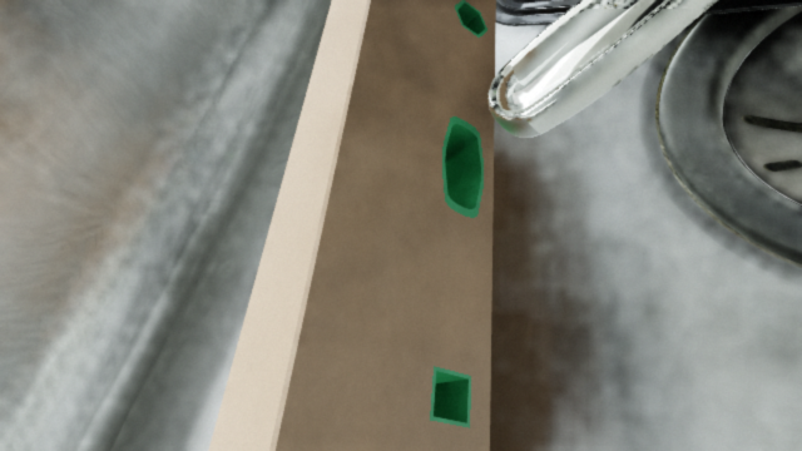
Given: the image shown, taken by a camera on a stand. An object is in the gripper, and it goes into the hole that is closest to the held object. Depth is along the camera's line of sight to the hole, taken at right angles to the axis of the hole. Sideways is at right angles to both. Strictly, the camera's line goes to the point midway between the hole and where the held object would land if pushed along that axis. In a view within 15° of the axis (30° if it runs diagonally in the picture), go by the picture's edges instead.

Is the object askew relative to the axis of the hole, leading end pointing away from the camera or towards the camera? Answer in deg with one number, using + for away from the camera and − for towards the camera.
-17.5
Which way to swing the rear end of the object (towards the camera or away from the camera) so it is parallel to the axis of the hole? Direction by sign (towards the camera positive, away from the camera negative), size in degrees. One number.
17.5
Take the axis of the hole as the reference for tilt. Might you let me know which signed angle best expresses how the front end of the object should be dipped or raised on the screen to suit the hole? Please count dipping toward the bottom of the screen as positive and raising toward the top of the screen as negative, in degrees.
-1.8°
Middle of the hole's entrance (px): (463, 165)
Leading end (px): (496, 117)
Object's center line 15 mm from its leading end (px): (560, 69)
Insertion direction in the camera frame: [-0.56, 0.34, 0.76]
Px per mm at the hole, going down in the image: 4.4
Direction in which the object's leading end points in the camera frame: [-0.70, 0.49, 0.53]
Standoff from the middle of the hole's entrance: 13.0 mm
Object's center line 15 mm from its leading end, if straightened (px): (555, 75)
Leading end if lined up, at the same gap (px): (505, 137)
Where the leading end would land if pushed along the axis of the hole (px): (455, 147)
